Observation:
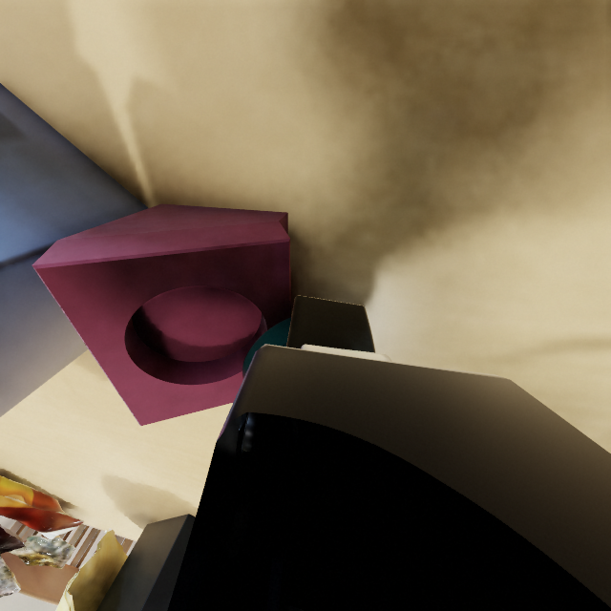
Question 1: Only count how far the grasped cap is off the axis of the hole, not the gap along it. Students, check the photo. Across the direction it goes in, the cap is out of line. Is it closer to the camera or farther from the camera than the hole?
Farther

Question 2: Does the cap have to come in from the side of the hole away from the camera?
Yes

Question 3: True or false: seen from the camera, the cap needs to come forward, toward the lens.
True

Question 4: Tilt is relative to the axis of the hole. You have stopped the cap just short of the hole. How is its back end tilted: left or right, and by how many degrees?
Right, 8°

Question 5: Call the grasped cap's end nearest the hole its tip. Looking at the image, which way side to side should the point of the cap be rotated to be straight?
Right

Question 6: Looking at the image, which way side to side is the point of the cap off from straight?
Left

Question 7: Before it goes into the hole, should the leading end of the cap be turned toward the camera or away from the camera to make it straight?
away

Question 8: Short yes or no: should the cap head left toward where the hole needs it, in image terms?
Yes

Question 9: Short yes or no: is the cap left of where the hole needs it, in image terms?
No
